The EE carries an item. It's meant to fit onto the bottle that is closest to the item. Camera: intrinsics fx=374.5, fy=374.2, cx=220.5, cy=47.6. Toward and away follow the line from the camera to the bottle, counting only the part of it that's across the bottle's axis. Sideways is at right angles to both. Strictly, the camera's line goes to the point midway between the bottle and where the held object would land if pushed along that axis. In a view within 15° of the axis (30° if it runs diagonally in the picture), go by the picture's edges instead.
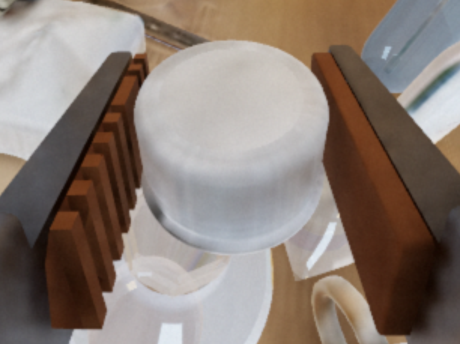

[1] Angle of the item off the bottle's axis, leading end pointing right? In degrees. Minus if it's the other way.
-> 15

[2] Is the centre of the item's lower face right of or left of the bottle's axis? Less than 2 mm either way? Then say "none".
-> right

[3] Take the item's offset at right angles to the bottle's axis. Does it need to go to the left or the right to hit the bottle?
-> left

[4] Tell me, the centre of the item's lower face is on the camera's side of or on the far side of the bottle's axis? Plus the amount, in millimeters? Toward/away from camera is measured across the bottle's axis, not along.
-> 4.4 mm to the far side

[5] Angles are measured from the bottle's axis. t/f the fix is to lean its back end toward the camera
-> true
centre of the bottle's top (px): x=183, y=213
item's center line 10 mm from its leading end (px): x=230, y=124
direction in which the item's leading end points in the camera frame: [0.02, 0.80, 0.61]
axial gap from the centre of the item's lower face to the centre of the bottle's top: 18.0 mm
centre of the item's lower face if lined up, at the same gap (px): x=196, y=175
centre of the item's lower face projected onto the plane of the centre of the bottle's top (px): x=212, y=202
